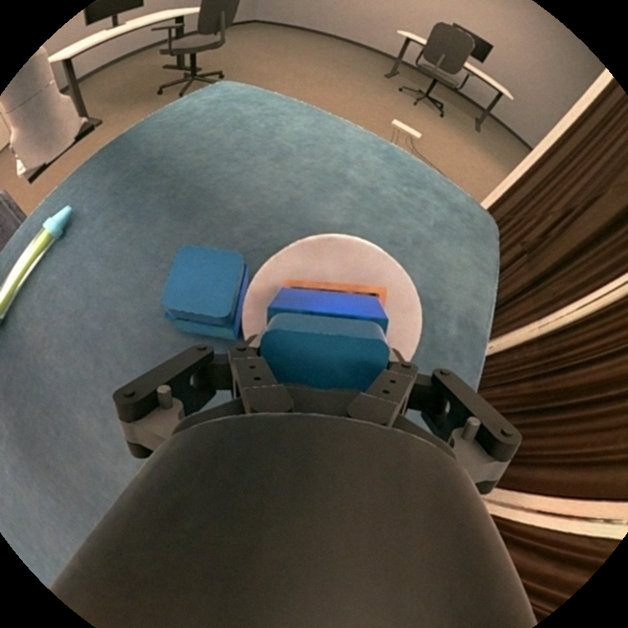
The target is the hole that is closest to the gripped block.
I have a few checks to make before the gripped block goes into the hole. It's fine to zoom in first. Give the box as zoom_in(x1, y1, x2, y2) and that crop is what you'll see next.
zoom_in(240, 240, 410, 410)
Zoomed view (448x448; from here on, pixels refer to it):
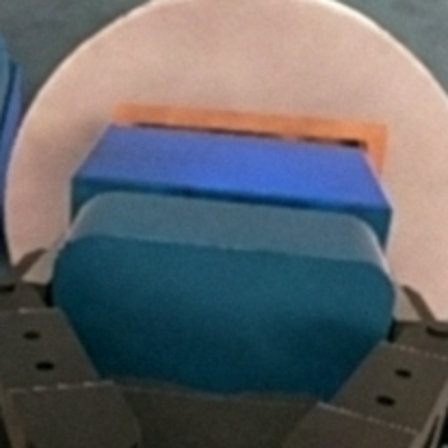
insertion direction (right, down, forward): [0.08, -0.37, 0.93]
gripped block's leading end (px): (223, 253)

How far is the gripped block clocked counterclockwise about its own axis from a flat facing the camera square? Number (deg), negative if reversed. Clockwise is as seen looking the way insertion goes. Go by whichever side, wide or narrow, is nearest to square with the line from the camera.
-1

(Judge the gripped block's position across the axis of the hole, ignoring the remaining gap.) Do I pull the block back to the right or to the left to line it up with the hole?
right
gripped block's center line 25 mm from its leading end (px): (219, 302)
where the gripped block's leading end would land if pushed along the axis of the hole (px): (226, 224)

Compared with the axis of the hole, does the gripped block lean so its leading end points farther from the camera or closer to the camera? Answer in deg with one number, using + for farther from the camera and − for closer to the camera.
0

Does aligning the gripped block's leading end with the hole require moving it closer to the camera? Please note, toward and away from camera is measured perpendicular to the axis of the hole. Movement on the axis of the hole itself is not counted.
no

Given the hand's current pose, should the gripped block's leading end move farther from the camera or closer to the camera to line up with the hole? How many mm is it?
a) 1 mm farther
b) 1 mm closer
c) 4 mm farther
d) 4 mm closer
c

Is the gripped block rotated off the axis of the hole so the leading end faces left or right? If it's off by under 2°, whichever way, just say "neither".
neither
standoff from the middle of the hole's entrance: 18 mm
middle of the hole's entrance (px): (241, 239)
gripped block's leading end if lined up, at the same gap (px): (239, 270)
